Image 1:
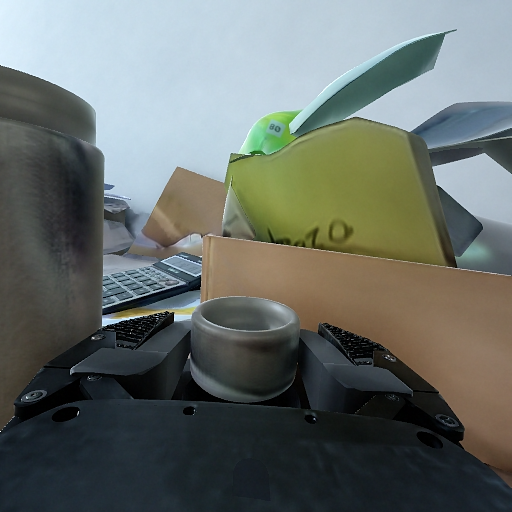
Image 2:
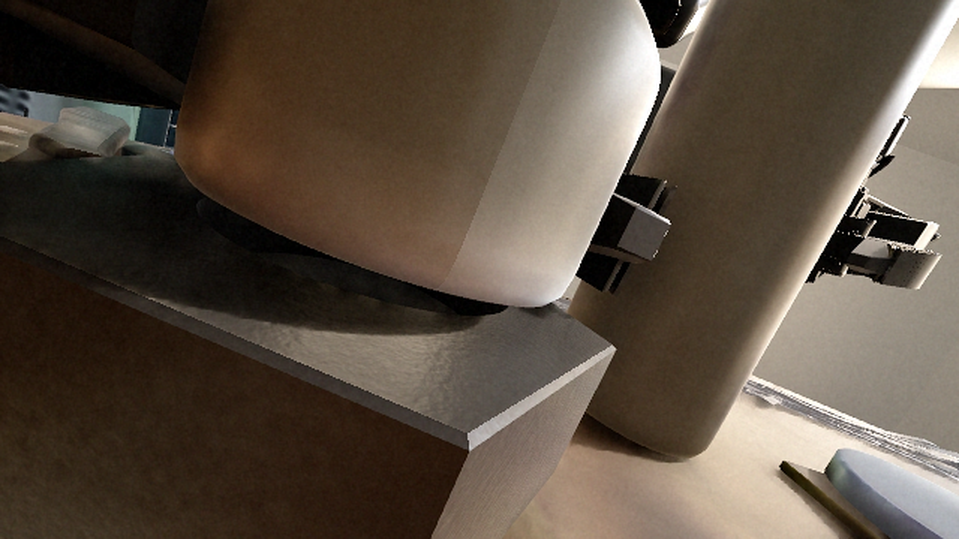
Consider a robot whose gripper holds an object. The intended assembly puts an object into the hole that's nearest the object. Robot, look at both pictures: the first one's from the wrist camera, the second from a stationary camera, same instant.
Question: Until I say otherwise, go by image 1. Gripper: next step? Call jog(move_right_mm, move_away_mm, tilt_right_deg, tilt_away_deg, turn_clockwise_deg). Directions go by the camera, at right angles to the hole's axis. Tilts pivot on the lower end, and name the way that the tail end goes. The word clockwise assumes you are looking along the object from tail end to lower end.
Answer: jog(0.3, -14.8, 1, 1, 0)
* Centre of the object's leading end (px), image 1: x=243, y=369
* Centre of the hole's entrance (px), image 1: x=241, y=394
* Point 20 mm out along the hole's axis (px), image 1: x=244, y=359
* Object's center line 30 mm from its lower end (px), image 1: x=246, y=321
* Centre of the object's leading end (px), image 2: x=394, y=238
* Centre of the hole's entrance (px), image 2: x=377, y=247
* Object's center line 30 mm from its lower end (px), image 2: x=454, y=72
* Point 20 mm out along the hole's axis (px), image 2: x=407, y=160
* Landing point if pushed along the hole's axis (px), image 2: x=384, y=268
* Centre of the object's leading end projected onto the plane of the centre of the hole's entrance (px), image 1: x=242, y=378
